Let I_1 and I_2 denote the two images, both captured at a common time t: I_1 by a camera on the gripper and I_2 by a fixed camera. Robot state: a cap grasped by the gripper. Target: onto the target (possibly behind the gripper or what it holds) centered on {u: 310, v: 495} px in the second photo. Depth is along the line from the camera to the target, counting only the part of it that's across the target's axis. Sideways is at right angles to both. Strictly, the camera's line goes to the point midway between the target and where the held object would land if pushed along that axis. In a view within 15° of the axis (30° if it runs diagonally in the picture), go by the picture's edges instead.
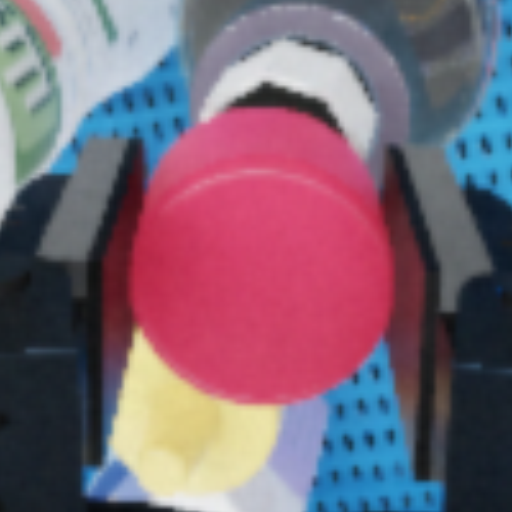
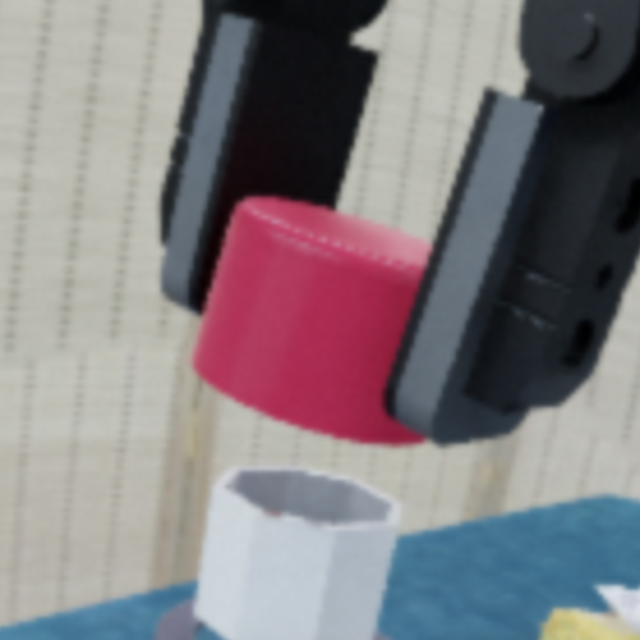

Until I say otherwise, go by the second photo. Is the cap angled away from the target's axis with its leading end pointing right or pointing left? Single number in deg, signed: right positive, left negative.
-8
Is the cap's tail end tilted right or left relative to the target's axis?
Right
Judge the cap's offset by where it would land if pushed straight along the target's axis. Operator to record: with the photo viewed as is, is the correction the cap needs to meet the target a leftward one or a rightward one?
Rightward
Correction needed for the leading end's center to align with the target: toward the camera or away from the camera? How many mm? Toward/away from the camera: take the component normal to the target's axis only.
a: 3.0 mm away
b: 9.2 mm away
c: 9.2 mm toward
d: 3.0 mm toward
a
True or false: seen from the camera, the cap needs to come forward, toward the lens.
False
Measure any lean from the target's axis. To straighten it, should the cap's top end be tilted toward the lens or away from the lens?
Away from the lens, 5 degrees.
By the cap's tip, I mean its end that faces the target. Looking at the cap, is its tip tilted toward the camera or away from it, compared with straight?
away
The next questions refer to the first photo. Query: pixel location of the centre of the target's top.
(276,158)
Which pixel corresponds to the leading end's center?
(261,220)
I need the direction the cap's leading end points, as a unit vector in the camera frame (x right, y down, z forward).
[0.04, -0.17, 0.99]
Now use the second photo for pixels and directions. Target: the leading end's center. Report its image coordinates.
(313,390)
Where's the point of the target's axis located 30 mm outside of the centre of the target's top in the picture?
(353,262)
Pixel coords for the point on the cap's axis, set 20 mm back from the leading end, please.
(364,235)
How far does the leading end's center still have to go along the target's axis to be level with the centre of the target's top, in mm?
14.0 mm
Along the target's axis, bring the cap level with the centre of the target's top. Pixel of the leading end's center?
(294,499)
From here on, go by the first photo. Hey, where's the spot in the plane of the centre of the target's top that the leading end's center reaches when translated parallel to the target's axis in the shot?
(277,182)
